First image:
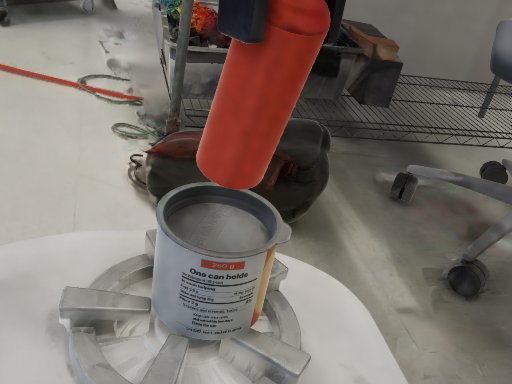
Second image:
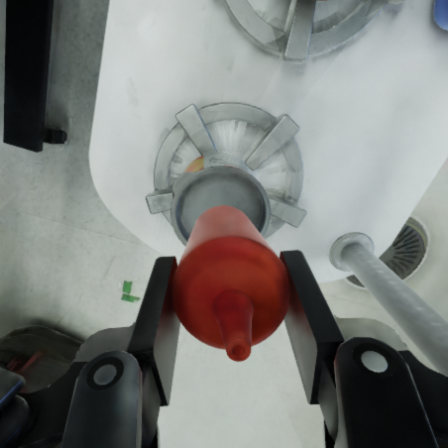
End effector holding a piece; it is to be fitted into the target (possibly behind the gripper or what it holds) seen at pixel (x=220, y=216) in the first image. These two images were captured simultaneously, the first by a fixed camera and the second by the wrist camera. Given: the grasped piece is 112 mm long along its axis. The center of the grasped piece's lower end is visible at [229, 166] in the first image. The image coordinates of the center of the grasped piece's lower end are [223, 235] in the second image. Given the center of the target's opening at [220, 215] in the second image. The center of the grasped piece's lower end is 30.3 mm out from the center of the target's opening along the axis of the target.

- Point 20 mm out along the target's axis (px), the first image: [226, 183]
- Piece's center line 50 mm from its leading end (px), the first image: [261, 81]
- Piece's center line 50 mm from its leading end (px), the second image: [226, 260]
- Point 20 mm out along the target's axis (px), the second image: [221, 228]
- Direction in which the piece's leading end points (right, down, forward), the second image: [0.02, -0.20, 0.98]
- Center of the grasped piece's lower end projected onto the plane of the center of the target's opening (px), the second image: [221, 215]
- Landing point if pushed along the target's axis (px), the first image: [220, 216]
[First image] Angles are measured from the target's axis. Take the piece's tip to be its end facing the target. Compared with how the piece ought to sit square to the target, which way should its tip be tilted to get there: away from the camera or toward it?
Toward it
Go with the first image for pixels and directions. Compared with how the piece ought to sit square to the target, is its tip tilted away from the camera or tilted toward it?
Away from the camera
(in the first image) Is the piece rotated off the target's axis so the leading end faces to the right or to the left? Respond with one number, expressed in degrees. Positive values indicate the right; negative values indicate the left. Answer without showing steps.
-8
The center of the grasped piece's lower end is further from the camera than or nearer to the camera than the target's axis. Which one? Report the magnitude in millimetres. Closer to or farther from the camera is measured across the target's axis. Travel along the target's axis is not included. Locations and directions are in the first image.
Nearer, 0.3 mm
